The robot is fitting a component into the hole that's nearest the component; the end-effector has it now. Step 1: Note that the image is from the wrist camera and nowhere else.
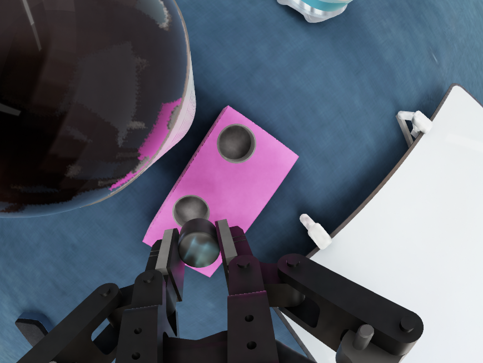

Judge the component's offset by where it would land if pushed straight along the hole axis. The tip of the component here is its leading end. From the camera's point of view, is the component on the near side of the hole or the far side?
The far side.

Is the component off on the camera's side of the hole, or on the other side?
the other side

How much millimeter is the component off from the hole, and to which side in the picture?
5 mm to the right

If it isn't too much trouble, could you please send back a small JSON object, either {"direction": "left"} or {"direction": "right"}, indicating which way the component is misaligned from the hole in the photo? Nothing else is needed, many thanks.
{"direction": "right"}
